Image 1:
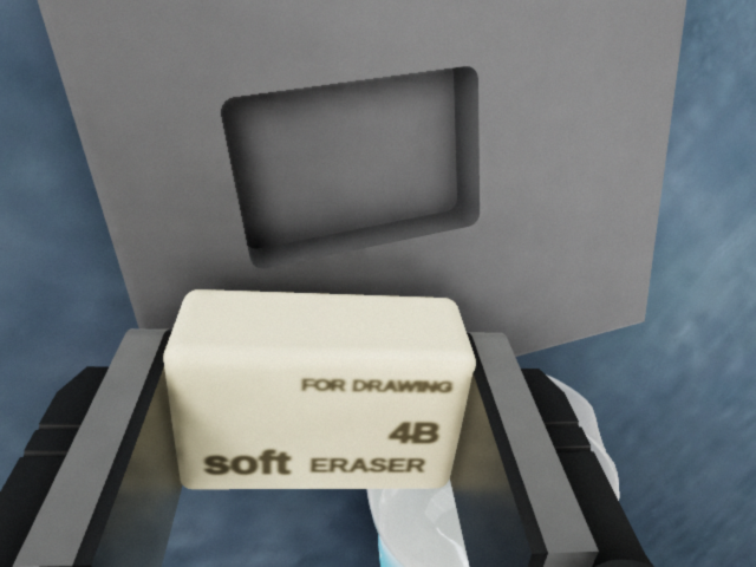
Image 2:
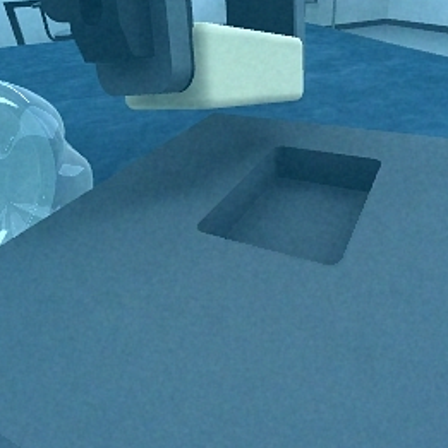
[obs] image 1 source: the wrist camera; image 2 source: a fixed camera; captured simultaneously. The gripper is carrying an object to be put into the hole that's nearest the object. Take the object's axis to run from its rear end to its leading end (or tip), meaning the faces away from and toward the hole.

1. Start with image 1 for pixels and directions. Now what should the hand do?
Tilt the object's rear end 13 degrees right and 7 degrees toward the top of the picture, pivoting on its leading end. Twist it 9 degrees counterclockwise, as seen from its rear end. Move the object 11.1 mm right and 26.5 mm toward the top of the picture. Then push it straight in.

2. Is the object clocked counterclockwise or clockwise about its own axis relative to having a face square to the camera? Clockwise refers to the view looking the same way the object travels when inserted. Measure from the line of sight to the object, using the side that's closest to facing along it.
clockwise

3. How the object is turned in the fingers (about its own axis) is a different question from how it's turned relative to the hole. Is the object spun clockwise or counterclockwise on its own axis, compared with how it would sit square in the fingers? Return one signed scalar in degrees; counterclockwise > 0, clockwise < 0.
-1
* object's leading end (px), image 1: (321, 357)
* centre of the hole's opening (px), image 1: (364, 169)
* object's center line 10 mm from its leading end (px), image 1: (321, 401)
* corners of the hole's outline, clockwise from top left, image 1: (218, 99), (478, 64), (479, 224), (252, 271)
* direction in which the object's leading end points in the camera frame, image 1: [-0.08, -0.53, 0.84]
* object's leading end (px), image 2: (221, 104)
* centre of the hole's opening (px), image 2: (299, 190)
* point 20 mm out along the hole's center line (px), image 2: (300, 98)
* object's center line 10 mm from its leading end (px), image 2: (219, 62)
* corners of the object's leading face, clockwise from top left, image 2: (123, 110), (230, 101), (305, 100), (207, 109)
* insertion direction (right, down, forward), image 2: [0.06, 0.86, 0.51]
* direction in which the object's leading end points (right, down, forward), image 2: [0.04, 0.96, 0.26]
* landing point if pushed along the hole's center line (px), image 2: (226, 149)
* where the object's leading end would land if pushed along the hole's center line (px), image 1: (305, 321)

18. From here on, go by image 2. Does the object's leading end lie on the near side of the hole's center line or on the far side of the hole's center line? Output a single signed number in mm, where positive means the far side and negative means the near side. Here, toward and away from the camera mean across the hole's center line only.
23.2
